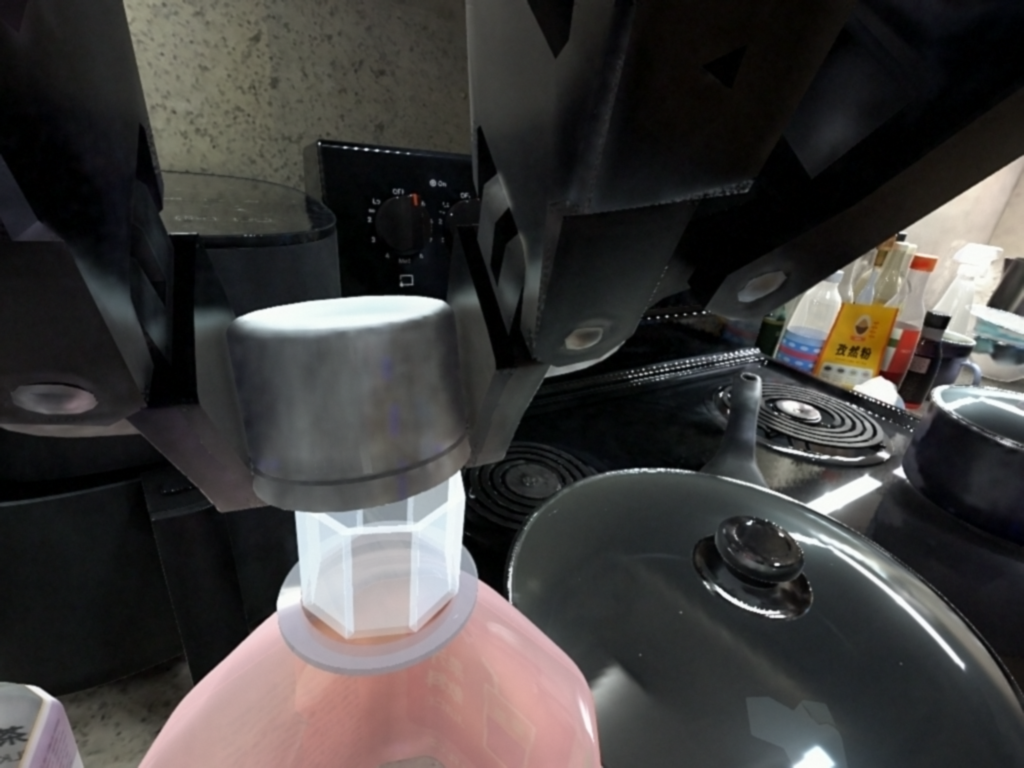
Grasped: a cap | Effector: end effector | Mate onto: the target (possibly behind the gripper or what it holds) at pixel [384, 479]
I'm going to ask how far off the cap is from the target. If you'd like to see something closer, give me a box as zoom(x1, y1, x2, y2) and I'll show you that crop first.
zoom(200, 280, 530, 610)
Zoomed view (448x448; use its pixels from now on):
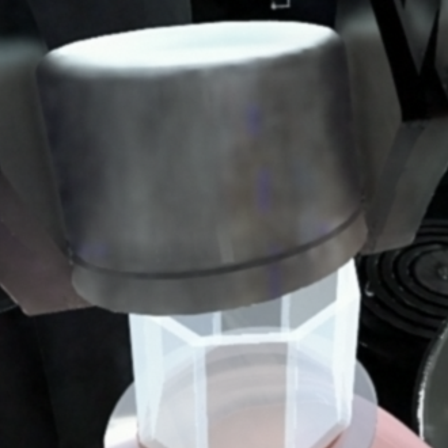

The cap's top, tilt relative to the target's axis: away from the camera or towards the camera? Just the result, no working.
away

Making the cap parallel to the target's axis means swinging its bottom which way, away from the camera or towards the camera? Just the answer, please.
away

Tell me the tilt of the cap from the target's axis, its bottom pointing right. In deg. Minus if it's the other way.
6

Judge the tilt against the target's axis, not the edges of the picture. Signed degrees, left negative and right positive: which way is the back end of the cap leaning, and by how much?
-6°

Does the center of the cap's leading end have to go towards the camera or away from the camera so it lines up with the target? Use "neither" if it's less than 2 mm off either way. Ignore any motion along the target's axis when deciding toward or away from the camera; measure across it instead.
neither
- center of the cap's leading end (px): [228, 245]
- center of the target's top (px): [250, 270]
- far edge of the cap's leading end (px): [231, 195]
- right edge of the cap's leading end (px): [367, 225]
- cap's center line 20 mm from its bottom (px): [202, 71]
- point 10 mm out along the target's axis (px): [250, 195]
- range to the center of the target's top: 8.5 cm
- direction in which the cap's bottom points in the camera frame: [0.05, 0.95, 0.30]
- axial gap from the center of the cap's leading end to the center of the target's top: 3.9 mm
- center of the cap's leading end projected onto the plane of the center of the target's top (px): [228, 274]
